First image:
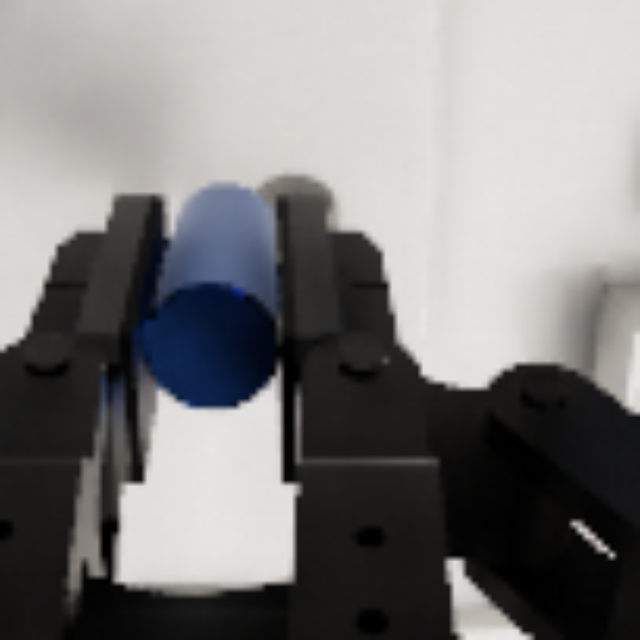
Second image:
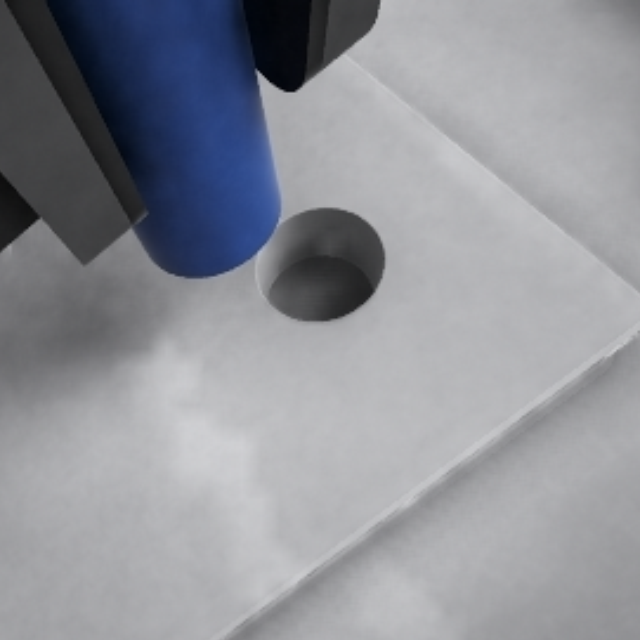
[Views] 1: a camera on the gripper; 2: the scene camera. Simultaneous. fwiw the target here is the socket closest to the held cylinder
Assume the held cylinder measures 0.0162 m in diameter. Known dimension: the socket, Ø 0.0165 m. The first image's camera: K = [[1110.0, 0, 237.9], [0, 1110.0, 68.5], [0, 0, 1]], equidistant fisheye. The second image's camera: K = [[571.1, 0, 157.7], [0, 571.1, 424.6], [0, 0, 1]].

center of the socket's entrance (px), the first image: (291, 219)
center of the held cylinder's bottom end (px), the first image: (225, 231)
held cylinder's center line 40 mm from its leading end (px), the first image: (214, 321)
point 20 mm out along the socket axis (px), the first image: (294, 266)
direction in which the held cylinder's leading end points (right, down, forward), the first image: [0.02, -0.14, 0.99]
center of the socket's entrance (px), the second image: (318, 263)
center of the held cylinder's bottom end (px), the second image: (209, 217)
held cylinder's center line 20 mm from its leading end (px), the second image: (148, 62)
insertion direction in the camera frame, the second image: [0.27, 0.21, 0.94]
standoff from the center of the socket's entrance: 18.0 mm
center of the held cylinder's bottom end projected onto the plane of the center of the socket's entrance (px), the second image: (233, 287)
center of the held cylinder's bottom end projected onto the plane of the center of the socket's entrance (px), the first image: (229, 191)

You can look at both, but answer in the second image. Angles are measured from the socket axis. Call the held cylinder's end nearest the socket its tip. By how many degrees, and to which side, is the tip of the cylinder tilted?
3° to the right

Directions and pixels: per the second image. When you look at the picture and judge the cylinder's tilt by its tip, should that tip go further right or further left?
The tip should go further left.

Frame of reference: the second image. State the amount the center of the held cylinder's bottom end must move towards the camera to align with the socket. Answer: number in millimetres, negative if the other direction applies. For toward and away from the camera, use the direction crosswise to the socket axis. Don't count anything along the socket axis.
-0.7

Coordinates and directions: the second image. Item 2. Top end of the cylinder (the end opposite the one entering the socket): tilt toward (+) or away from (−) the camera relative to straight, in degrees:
-6°

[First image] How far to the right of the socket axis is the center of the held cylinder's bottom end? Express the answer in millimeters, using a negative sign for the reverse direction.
-10.9

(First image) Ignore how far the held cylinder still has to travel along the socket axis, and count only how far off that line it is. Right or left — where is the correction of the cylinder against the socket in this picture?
Right
